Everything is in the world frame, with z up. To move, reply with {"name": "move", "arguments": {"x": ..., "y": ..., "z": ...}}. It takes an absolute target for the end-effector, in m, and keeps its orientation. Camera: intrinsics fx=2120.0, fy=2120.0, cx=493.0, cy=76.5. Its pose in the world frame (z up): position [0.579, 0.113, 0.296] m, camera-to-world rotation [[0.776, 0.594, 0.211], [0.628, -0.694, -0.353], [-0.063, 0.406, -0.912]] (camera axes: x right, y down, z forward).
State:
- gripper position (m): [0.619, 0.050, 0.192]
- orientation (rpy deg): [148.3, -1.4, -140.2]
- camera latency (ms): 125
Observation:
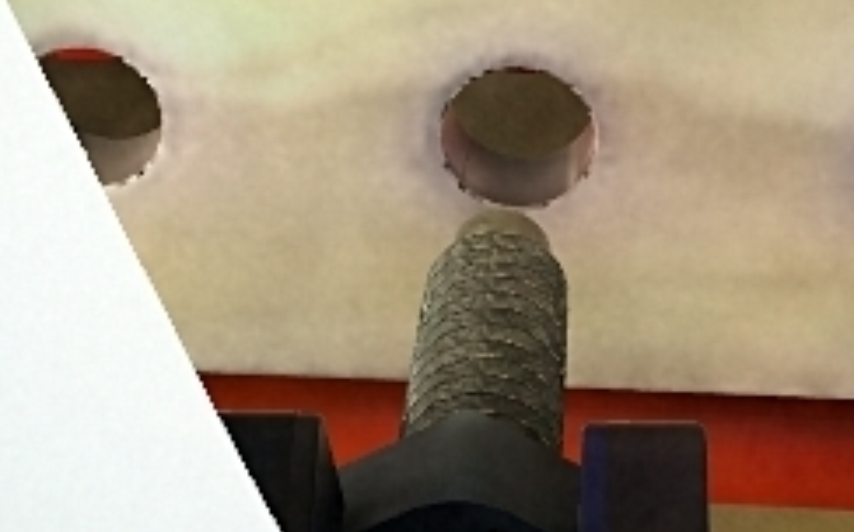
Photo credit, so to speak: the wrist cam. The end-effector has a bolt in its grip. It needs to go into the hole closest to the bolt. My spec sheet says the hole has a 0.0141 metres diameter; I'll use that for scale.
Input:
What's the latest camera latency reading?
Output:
125 ms
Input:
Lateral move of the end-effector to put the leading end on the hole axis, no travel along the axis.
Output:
{"name": "move", "arguments": {"x": 0.619, "y": 0.050, "z": 0.192}}
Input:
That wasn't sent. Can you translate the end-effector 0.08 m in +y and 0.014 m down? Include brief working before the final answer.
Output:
Now at [0.619, 0.050, 0.192]
Move by [0.000, 0.080, -0.014]
x: 0.619 + 0.000 = 0.619
y: 0.050 + 0.080 = 0.130
z: 0.192 - 0.014 = 0.178
Final answer: {"name": "move", "arguments": {"x": 0.619, "y": 0.130, "z": 0.178}}
